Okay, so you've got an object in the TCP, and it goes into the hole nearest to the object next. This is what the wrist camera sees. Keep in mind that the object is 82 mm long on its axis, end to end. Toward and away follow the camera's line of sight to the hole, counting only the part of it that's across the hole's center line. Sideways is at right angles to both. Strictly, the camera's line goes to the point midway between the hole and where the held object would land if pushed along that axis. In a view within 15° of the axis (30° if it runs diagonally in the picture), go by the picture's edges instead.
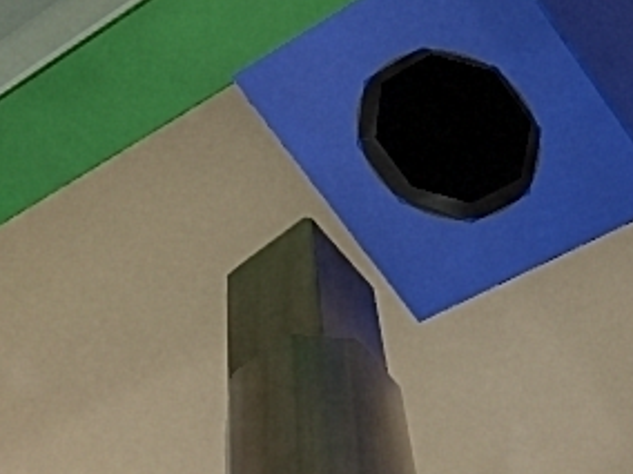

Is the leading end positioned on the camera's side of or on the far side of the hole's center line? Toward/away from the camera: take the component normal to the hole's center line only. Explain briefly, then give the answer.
Leading end at (298, 267), hole at (447, 137)
Gap along the axis ≈ 21.7 mm
Pushed straight in, it lands at (390, 131)
Its miss has a component of 26.5 px away from the camera
Scale that way ≈ 9.97 px/mm
Offset = 26.5 / 9.97 = 2.7 mm
=> Far side

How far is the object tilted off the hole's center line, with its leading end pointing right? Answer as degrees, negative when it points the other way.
-16

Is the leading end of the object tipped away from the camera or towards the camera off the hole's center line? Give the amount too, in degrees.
Away, 19°

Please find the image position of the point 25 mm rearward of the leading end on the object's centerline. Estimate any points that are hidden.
(314, 434)

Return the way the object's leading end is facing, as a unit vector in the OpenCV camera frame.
[-0.09, -0.46, 0.88]

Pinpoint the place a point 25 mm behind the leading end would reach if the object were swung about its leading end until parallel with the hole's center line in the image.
(161, 468)

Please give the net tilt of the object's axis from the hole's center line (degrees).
25°
